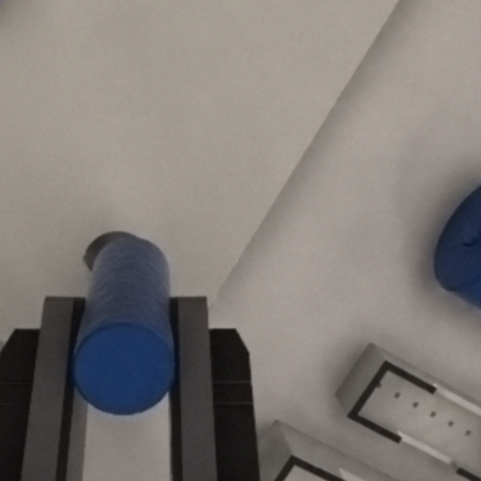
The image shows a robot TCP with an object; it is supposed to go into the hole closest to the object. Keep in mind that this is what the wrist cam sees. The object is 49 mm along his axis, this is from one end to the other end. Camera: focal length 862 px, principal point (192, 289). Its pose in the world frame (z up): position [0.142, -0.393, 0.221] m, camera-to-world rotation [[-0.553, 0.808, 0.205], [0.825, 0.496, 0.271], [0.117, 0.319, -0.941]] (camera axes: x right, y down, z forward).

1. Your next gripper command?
Tilt the object's tail end 4° right, pivoting on its leading end. Shift the object 2.8 mm left and 7.3 mm away from the camera. Then guide it straight in.
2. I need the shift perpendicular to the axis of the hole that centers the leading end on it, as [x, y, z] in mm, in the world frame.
[7.4, 2.6, 0.0]
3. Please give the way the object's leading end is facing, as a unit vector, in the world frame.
[-0.05, 0.06, -1.00]
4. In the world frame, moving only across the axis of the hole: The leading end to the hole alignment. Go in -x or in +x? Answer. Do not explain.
+x
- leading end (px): (131, 272)
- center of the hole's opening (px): (117, 265)
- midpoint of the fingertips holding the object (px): (127, 357)
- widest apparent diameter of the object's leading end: 77 px
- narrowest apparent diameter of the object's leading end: 72 px
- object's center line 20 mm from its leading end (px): (128, 306)
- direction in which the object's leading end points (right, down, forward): [-0.04, -0.33, 0.94]
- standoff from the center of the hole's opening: 30.2 mm
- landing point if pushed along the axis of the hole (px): (125, 235)
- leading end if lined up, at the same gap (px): (122, 307)
